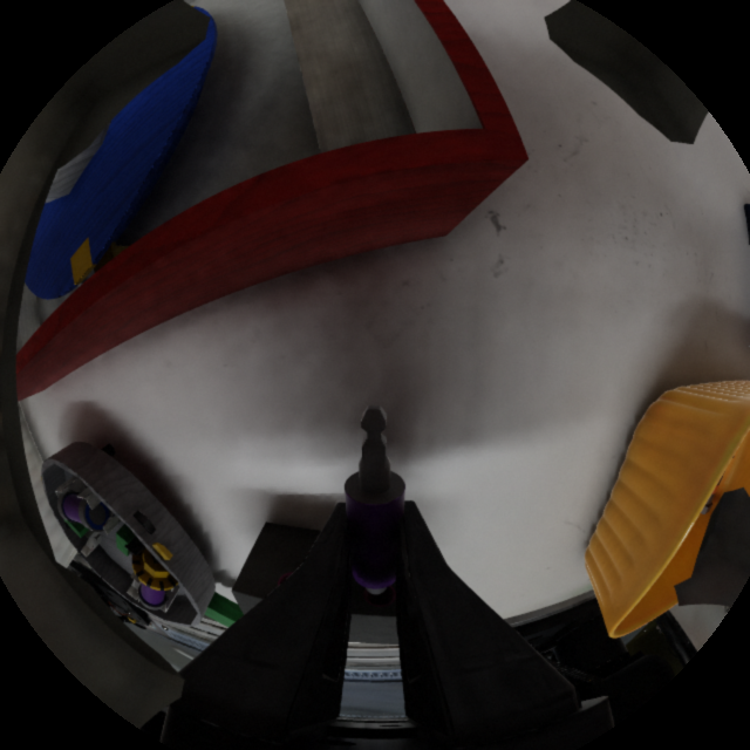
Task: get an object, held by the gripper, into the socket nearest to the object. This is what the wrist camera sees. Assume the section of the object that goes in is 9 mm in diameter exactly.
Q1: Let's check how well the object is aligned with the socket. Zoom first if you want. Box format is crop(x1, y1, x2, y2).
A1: crop(330, 500, 450, 620)
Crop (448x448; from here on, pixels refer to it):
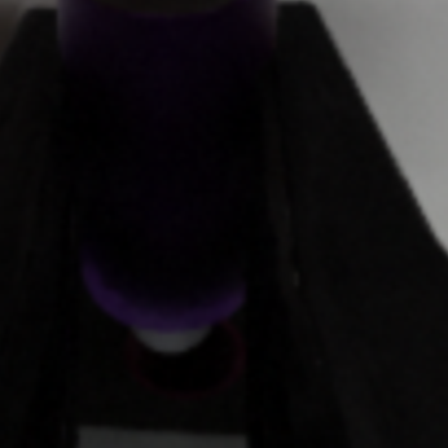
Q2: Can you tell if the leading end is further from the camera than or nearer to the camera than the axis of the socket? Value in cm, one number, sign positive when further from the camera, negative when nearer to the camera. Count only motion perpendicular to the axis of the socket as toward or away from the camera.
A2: -0.02
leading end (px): (171, 331)
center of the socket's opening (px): (185, 351)
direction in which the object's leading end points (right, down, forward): [0.01, 0.96, 0.28]
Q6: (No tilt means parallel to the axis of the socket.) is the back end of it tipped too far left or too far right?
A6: left
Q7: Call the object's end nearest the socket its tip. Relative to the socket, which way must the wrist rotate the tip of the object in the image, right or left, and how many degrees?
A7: Left, 3 degrees
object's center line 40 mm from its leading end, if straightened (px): (195, 92)
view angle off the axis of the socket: 32 degrees
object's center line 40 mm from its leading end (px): (168, 98)
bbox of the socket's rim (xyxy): [133, 312, 237, 392]
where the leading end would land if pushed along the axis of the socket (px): (169, 351)
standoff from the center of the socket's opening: 0.46 cm
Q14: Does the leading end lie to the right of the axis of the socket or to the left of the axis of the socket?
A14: left
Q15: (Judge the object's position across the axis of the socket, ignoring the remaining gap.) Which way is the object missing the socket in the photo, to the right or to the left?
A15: It's missing it to the left.
